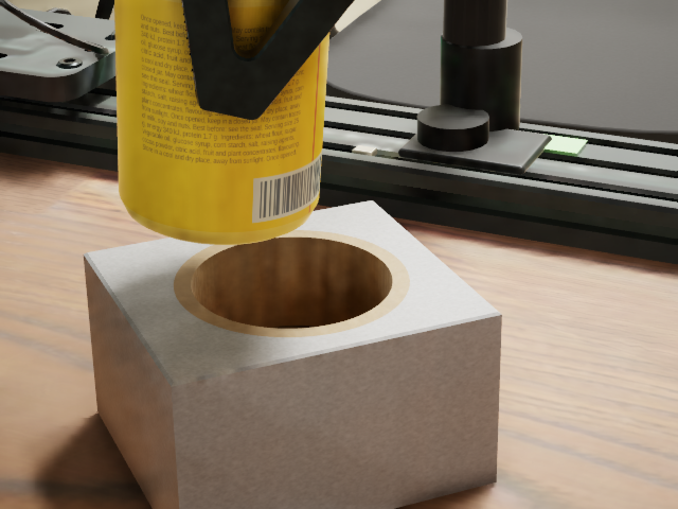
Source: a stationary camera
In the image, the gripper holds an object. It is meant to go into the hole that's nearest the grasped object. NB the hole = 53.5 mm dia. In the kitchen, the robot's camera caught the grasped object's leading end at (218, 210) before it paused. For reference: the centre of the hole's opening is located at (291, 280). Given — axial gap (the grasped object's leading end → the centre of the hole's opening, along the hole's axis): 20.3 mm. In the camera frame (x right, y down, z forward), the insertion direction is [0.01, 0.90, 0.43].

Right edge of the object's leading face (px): (313, 212)
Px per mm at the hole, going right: 3.9
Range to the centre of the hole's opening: 41.3 cm
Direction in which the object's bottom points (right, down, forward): [-0.05, 0.91, 0.41]
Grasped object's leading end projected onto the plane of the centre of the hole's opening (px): (222, 281)
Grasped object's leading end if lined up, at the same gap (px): (289, 208)

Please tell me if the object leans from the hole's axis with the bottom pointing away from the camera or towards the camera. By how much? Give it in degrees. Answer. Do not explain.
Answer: Towards, 0.6 degrees

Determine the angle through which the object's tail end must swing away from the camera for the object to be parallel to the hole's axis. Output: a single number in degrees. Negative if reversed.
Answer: -0.6

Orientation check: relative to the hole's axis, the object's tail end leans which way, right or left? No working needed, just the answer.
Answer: Right

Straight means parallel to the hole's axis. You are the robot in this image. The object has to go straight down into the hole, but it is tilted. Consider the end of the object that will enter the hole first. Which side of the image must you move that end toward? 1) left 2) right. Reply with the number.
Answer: 2
